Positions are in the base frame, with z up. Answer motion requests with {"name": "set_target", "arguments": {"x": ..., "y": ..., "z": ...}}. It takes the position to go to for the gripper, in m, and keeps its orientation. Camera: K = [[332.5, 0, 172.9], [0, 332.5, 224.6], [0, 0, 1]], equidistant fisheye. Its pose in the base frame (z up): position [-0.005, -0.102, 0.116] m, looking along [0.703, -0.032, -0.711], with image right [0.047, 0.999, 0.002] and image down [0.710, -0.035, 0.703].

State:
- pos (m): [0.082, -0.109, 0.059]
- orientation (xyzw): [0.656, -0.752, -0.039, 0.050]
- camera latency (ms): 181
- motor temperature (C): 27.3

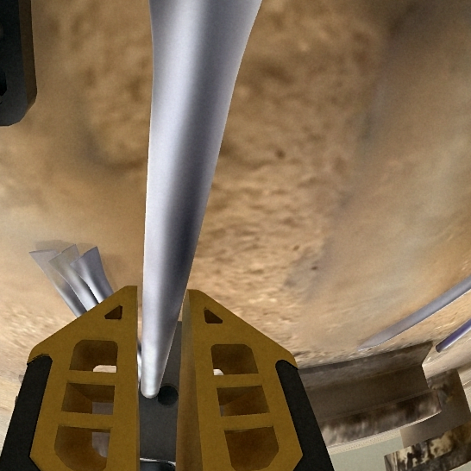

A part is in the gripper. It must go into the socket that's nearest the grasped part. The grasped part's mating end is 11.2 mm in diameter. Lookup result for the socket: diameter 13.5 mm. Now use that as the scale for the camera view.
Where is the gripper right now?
[0.082, -0.109, 0.059]

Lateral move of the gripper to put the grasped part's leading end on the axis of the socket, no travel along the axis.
{"name": "set_target", "arguments": {"x": 0.082, "y": -0.098, "z": 0.063}}

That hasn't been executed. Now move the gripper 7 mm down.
{"name": "set_target", "arguments": {"x": 0.082, "y": -0.109, "z": 0.052}}
